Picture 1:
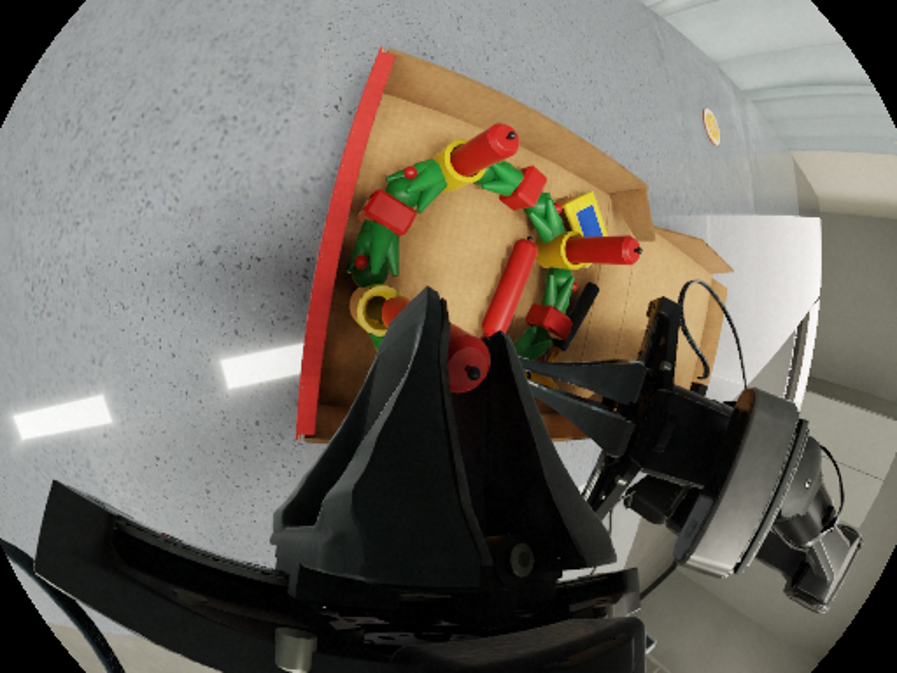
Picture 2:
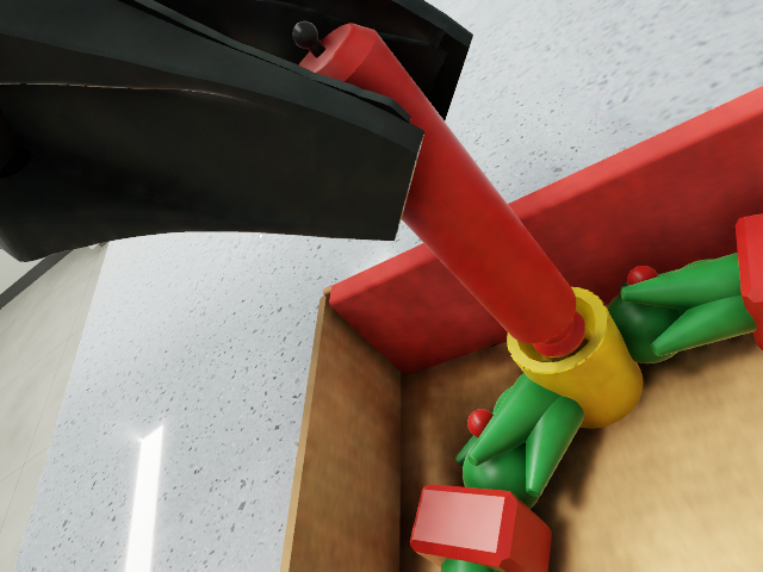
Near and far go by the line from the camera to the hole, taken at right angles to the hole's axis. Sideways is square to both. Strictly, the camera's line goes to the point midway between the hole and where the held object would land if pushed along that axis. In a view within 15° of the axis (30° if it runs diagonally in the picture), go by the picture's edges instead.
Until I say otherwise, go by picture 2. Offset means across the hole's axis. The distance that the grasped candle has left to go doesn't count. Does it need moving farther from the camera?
Yes.
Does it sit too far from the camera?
No.
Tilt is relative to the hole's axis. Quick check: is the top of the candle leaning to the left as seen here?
Yes.
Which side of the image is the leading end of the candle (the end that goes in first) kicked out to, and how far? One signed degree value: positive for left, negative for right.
-4°
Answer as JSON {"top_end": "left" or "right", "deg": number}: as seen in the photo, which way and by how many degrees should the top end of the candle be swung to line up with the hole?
{"top_end": "right", "deg": 4}
